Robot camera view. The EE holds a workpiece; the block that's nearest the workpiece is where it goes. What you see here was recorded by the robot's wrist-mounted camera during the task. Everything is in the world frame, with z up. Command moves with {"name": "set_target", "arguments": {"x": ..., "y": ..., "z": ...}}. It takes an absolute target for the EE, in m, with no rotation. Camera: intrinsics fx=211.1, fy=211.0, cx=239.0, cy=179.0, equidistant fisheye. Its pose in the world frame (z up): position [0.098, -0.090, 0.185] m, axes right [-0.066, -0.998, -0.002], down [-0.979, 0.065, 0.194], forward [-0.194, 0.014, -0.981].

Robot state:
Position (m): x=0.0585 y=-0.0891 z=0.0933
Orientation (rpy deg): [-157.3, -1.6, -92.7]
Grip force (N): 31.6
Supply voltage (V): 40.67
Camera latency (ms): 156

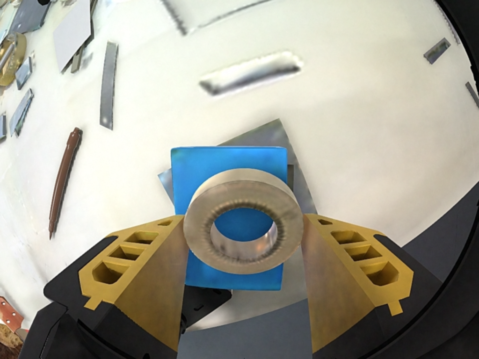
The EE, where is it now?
x=0.0585 y=-0.0891 z=0.0933
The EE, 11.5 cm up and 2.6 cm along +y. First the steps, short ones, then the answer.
Now at x=0.0585 y=-0.0891 z=0.0933
Move by x=0.0000 y=0.0260 z=0.1150
x: 0.0585 + 0.0000 = 0.0585
y: -0.0891 + 0.0260 = -0.0631
z: 0.0933 + 0.1150 = 0.2083
So: {"name": "set_target", "arguments": {"x": 0.0585, "y": -0.0631, "z": 0.2083}}
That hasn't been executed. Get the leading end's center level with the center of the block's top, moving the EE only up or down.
{"name": "set_target", "arguments": {"x": 0.0585, "y": -0.0891, "z": 0.0739}}
